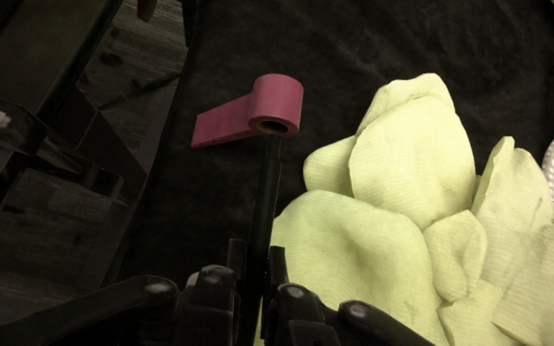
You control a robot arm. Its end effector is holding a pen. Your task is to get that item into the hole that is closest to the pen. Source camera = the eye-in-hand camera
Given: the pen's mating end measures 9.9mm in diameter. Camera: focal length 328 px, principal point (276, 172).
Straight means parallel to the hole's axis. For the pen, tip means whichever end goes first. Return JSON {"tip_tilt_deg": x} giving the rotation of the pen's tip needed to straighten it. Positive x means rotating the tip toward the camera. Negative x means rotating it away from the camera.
{"tip_tilt_deg": -8}
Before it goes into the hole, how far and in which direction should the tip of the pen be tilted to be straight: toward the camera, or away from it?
8° away from the camera
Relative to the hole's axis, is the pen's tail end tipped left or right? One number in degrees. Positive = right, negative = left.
0
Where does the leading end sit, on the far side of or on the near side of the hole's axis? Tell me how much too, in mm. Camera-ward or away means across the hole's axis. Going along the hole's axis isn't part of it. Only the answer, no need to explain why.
Near side, 1.9 mm
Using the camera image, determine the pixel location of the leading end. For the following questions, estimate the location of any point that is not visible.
(275, 135)
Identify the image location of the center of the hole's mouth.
(272, 127)
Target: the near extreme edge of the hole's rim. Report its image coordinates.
(273, 121)
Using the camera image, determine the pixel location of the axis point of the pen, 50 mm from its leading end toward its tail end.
(259, 242)
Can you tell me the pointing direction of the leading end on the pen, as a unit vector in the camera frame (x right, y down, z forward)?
[0.15, -0.98, 0.14]
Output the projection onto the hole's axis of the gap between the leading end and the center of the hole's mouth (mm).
4.6 mm
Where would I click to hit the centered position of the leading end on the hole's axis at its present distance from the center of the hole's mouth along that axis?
(271, 136)
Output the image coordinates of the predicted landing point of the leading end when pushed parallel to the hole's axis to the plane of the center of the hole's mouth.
(276, 126)
